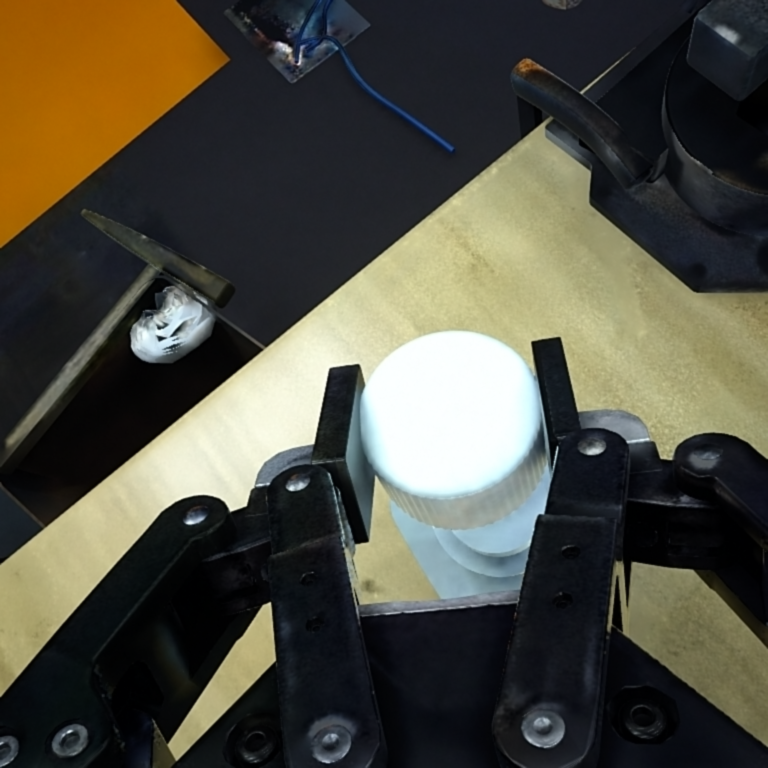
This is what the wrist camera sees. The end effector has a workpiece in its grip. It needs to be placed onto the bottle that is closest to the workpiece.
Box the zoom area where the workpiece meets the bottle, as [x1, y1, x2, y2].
[350, 300, 650, 600]
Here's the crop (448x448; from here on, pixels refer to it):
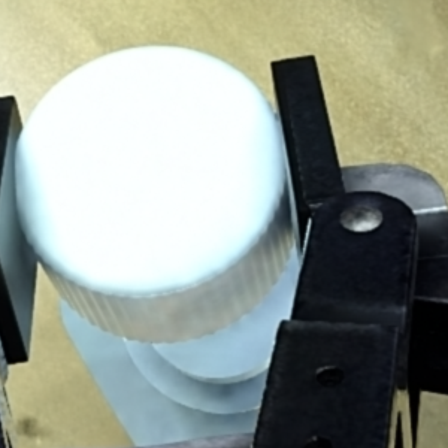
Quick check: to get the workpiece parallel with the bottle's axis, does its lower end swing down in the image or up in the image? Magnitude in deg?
11° up
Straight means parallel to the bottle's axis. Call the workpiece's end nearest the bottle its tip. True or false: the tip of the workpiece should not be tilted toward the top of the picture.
False
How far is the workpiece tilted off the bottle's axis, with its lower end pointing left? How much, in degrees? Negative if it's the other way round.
-1
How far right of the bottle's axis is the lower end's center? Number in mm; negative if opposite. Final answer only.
-4.5
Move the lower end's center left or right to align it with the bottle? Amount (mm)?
4.5 mm right
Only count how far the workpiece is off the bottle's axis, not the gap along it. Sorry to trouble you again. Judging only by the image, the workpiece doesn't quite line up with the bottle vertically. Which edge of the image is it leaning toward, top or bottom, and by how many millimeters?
Top, 7.4 mm
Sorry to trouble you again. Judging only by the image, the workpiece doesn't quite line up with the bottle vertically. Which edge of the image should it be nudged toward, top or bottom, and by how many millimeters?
Bottom, 7.4 mm
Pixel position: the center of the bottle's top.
[214, 298]
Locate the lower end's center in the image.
[165, 219]
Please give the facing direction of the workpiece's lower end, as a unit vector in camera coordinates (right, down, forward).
[0.23, 0.46, 0.86]
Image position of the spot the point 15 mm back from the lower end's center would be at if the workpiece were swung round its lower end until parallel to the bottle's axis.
[152, 197]
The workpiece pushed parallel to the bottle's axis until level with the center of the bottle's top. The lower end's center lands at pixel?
[188, 258]
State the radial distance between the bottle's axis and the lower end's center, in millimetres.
8.6
